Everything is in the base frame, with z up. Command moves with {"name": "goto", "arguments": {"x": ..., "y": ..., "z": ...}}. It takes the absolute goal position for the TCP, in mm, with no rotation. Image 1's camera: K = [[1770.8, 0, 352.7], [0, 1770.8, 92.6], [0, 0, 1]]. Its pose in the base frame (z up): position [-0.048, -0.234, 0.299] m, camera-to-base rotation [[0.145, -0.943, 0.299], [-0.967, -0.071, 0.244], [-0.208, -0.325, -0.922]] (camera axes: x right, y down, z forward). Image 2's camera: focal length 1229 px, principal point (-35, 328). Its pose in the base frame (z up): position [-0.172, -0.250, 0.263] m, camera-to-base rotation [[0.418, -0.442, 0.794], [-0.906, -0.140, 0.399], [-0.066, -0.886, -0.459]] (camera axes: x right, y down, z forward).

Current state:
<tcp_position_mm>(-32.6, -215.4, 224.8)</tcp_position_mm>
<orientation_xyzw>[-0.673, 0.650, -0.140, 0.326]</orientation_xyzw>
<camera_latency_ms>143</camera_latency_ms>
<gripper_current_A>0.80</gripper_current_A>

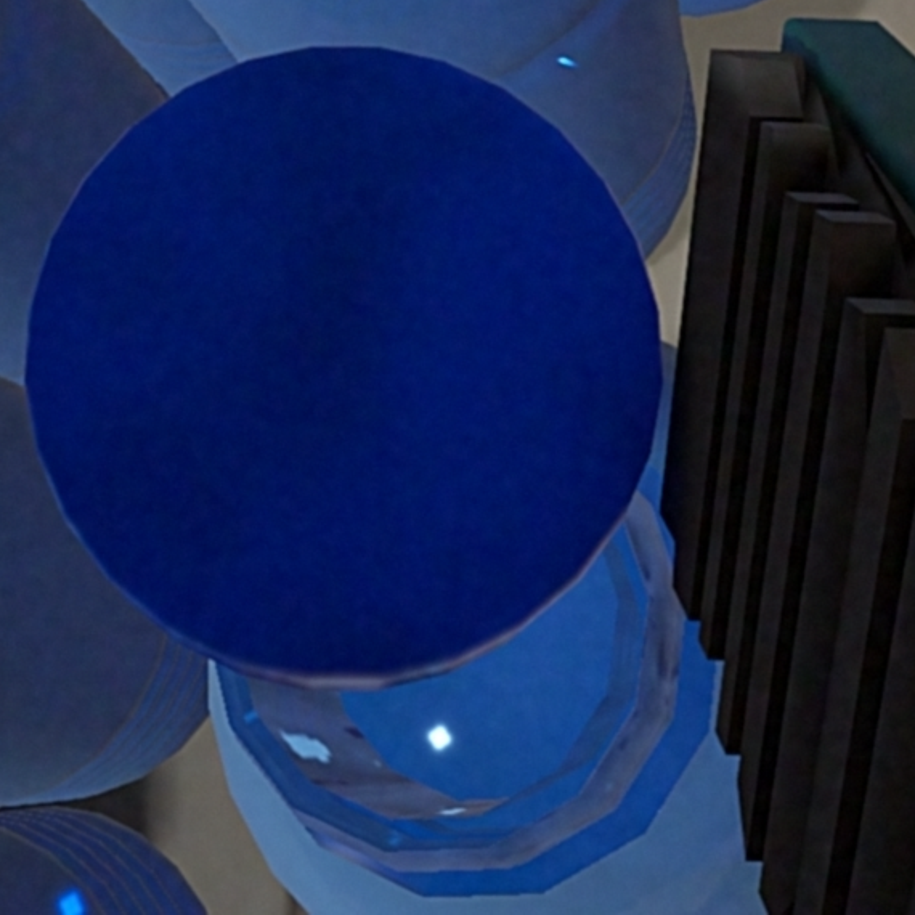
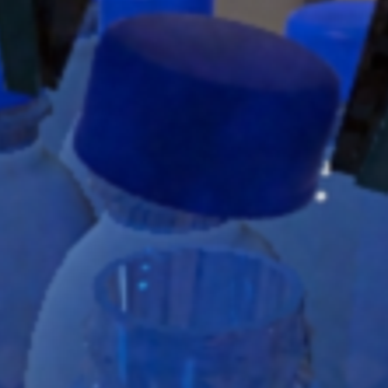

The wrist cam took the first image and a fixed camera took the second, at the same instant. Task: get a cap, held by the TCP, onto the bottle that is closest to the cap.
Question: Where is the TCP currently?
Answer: (-32.6, -215.4, 224.8)
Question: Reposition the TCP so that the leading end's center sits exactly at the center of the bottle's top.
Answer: {"name": "goto", "arguments": {"x": -42.4, "y": -218.9, "z": 213.5}}
